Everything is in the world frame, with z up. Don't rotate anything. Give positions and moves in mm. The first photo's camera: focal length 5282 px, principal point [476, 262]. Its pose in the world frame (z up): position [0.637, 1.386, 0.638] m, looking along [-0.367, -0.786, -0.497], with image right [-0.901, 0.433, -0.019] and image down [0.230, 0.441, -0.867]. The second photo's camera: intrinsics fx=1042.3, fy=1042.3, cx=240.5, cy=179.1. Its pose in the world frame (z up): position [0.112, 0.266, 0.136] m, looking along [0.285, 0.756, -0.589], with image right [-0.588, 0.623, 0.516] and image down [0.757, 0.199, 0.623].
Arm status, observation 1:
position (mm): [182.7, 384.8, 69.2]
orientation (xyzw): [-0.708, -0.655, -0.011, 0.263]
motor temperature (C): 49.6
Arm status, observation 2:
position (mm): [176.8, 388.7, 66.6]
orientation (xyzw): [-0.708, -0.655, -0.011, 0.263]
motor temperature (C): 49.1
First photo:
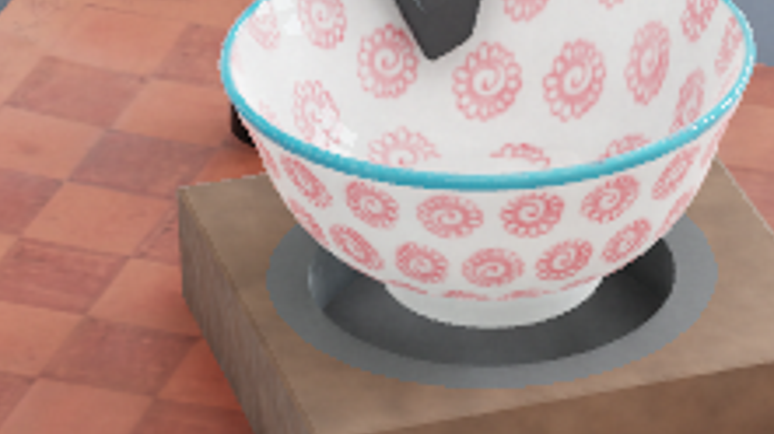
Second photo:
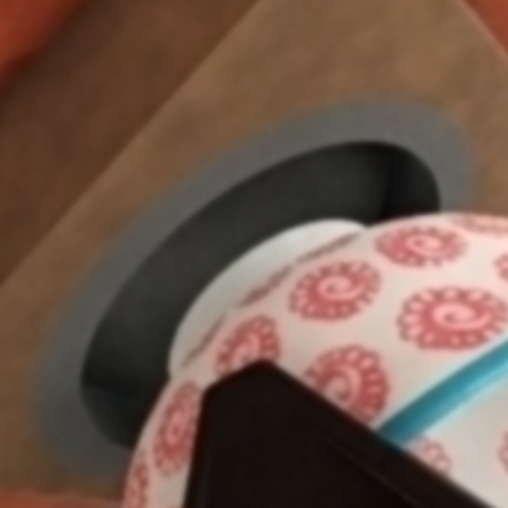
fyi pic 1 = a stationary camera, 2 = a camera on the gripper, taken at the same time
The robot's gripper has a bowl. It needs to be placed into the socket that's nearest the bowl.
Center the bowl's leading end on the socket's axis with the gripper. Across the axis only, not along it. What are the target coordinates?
[176.4, 387.3, 66.6]
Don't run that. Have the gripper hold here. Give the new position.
[176.8, 388.7, 66.6]
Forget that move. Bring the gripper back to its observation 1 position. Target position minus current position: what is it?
[5.9, -3.9, 2.6]
